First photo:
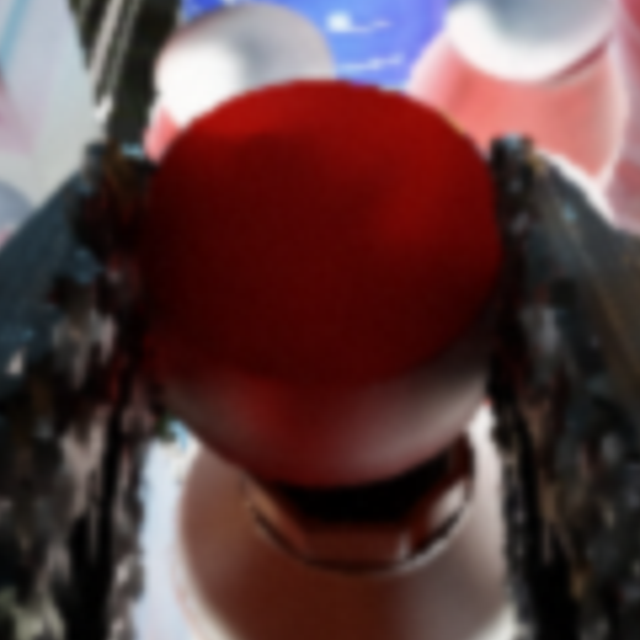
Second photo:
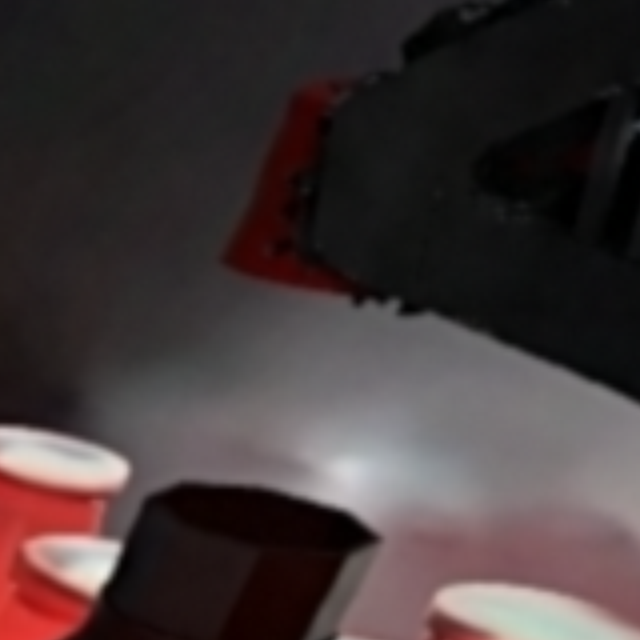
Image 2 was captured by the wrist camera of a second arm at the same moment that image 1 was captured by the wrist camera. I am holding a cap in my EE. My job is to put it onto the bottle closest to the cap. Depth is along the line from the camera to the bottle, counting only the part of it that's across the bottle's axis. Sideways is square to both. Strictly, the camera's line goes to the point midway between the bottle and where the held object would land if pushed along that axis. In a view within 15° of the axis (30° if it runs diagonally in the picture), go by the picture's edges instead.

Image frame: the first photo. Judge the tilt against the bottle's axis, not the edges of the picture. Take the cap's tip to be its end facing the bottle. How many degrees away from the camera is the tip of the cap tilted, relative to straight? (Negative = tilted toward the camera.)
-4°
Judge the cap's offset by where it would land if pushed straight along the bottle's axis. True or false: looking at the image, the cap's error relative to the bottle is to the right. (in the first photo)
False
